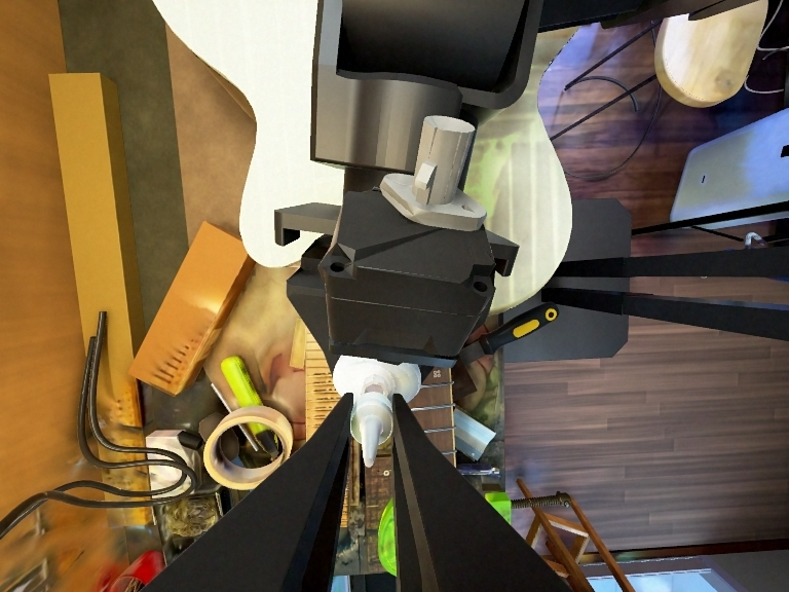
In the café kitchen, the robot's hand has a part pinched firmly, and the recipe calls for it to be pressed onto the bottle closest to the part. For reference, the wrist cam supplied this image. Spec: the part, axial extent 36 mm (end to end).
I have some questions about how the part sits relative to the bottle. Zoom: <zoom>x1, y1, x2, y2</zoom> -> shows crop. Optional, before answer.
<zoom>300, 310, 480, 490</zoom>
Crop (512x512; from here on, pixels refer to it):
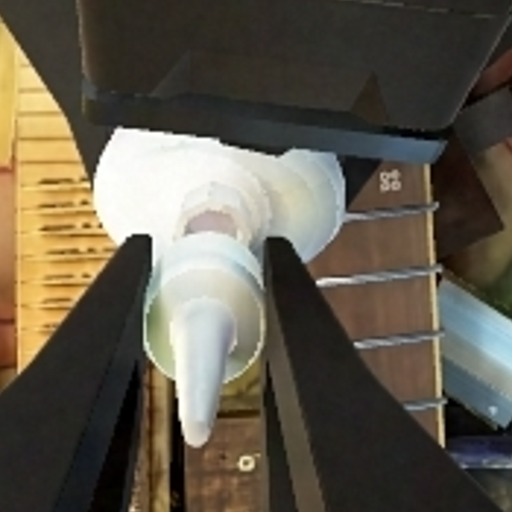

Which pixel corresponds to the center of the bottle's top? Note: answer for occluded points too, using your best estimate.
(212, 237)

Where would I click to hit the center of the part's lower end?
(206, 291)

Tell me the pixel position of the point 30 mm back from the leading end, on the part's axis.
(198, 403)

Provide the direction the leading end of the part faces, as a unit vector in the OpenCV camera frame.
[-0.05, 0.06, 1.00]

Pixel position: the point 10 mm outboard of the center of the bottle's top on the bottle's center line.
(208, 268)

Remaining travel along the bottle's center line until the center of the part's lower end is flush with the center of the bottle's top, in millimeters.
12.5 mm

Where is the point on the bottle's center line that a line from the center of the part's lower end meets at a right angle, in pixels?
(208, 277)

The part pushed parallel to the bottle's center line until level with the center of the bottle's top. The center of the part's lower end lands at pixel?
(210, 251)

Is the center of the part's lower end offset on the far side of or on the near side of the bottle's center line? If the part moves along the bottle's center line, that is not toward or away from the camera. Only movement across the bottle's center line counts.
Far side

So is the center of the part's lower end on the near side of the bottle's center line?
No

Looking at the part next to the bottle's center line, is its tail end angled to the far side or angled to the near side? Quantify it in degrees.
Near side, 8°

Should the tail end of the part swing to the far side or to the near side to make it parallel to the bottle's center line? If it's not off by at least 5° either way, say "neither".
Far side
